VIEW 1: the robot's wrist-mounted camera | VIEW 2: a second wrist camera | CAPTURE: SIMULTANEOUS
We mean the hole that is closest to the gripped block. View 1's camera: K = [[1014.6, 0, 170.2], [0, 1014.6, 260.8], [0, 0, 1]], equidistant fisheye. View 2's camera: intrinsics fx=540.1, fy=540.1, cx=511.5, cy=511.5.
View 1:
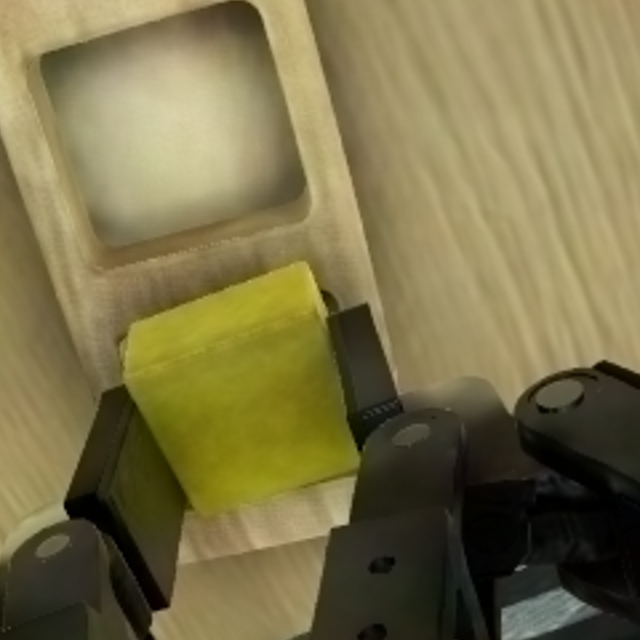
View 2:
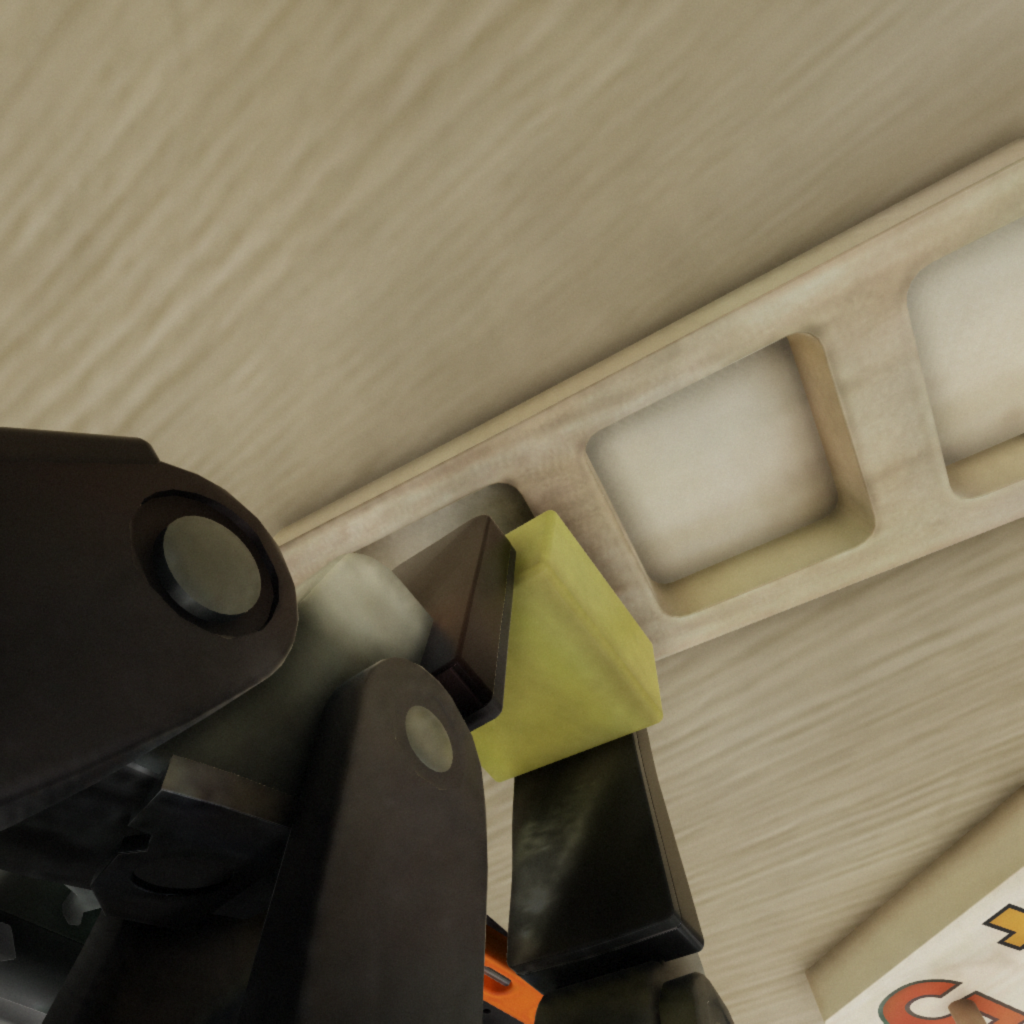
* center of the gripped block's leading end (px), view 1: [250, 364]
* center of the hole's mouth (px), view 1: [250, 406]
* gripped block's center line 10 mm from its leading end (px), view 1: [252, 397]
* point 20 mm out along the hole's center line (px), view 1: [251, 465]
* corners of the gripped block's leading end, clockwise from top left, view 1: [127, 322], [305, 256], [365, 402], [200, 459]
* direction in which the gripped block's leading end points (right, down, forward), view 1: [0.03, -0.44, 0.90]
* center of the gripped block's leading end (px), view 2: [529, 616]
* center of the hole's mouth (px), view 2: [470, 609]
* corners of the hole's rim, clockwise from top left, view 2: [323, 566], [511, 474], [609, 650], [436, 718]
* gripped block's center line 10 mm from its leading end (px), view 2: [523, 655]
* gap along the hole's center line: 6 mm
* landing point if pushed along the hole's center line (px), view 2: [529, 597]
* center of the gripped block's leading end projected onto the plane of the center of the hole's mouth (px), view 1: [249, 349]
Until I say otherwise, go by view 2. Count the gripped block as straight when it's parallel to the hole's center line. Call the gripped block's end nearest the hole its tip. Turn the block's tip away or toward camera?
away
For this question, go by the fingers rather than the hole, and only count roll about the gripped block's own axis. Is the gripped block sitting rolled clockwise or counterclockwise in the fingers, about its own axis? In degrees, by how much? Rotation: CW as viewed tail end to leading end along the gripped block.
1° counterclockwise
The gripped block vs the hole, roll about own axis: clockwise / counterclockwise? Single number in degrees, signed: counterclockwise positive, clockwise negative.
8
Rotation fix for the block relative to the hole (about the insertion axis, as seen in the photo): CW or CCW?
CW
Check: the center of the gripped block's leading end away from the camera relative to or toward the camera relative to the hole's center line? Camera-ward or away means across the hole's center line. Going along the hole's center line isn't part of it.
toward
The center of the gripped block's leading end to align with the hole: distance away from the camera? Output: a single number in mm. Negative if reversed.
4
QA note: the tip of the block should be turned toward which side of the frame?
Left
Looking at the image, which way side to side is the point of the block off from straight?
Right
